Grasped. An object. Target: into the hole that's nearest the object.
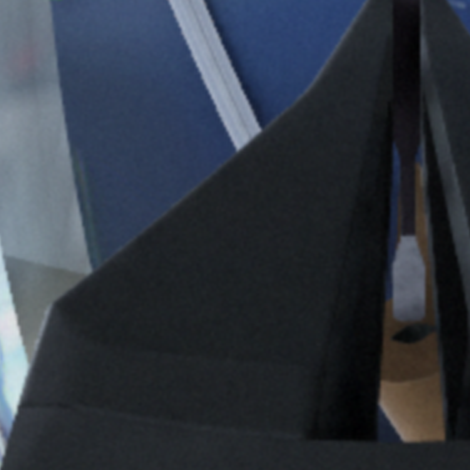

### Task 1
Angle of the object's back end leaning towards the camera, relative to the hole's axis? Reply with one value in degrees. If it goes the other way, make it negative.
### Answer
10
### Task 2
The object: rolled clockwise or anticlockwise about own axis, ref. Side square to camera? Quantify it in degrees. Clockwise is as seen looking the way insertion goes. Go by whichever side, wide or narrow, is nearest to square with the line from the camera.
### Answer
Can't tell exactly from this view: somewhere between 7 degrees clockwise and 22 degrees anticlockwise. I'd look again from closer, or from another side.
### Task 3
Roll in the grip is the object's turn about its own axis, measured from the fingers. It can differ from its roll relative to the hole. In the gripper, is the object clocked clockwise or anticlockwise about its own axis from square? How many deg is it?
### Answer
Hard to tell from this view: somewhere between 24 degrees clockwise and 4 degrees anticlockwise. I'd look again from closer, or from another side.
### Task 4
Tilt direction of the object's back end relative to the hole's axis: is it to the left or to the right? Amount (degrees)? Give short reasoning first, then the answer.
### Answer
Leading end at (409, 320)
50 mm back along its center line: (407, 124)
If it were straight, that would be at (312, 124)
The difference has a component of 83.7 px to the right
At about 6.03 px/mm, that's 83.7 / 6.03 = 13.9 mm
Its back end leans asin(13.9 / 50) = 16° that way, so its leading end points to the left
Final answer: Right, 16 degrees
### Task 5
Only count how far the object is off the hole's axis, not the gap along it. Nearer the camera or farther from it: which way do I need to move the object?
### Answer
Nearer the camera.
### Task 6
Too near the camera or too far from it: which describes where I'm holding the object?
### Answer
Too far from it.
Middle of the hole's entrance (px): (413, 333)
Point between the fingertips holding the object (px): (406, 23)
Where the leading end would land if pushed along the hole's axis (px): (412, 326)
